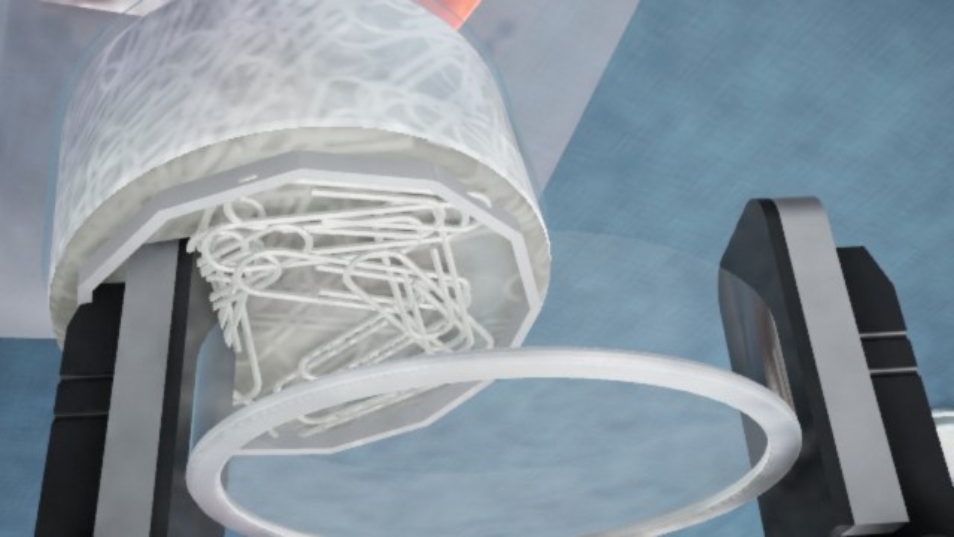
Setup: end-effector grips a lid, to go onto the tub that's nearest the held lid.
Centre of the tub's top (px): (317, 336)
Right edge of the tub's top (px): (542, 293)
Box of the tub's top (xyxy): [73, 172, 538, 456]
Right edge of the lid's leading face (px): (767, 364)
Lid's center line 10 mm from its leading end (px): (494, 470)
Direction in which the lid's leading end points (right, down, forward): [-0.06, -0.86, 0.50]
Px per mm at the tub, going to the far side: 5.1
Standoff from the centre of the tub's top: 13 mm
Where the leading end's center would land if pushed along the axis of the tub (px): (464, 287)
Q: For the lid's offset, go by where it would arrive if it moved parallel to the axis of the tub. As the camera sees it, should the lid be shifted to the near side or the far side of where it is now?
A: the far side
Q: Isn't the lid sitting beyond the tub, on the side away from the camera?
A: No
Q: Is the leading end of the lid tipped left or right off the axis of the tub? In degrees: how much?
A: Right, 9 deg
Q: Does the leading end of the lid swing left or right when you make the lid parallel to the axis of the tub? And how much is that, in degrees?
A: Left, 9 deg
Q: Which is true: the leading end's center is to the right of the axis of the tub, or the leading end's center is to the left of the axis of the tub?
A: Right
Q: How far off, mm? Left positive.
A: -18 mm
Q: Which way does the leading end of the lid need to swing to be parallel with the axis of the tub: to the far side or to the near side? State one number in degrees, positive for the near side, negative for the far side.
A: -9
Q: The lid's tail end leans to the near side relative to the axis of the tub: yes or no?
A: No
